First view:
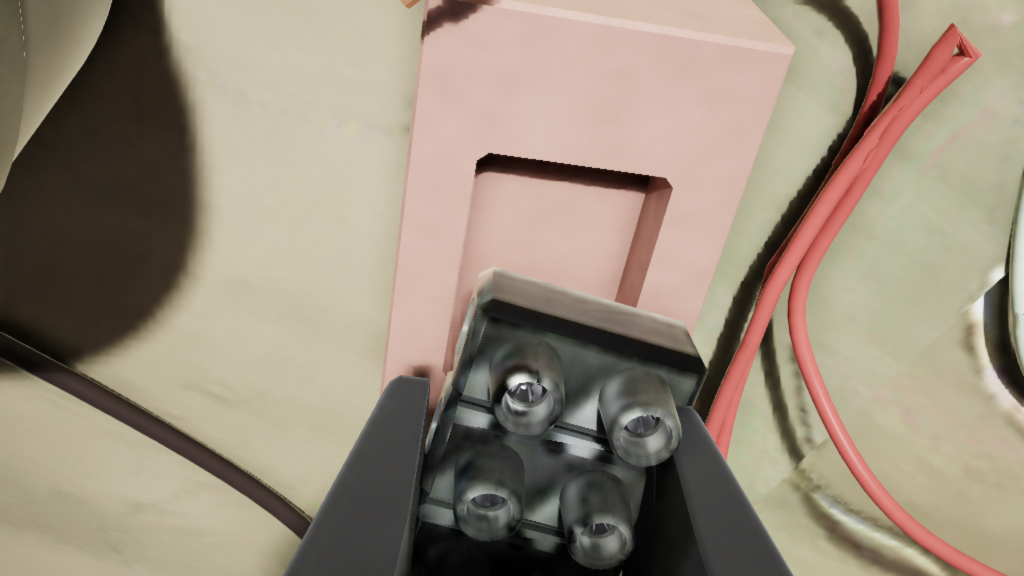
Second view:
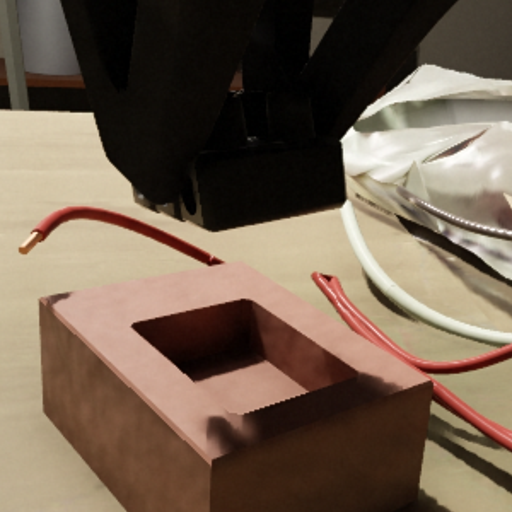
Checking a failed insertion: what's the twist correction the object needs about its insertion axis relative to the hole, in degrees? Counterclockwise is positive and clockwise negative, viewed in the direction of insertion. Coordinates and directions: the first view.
8°
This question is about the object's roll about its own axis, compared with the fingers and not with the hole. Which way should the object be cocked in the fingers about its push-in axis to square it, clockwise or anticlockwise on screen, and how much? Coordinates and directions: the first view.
anticlockwise, 10°
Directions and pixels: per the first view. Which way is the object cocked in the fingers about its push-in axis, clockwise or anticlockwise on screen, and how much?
clockwise, 10°
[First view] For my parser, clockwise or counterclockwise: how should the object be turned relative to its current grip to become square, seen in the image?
counterclockwise
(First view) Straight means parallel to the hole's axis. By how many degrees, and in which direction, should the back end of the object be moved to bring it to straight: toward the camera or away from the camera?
13°, away from the camera
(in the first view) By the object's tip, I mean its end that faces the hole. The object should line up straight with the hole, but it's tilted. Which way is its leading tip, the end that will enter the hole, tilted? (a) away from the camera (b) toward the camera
a
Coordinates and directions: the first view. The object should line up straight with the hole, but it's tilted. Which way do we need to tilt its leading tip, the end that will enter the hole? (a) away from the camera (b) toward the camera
b
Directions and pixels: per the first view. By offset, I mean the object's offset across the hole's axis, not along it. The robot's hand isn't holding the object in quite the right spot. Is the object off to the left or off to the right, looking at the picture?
It's off to the left.
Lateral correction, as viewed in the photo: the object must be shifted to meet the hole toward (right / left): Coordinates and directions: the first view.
Right
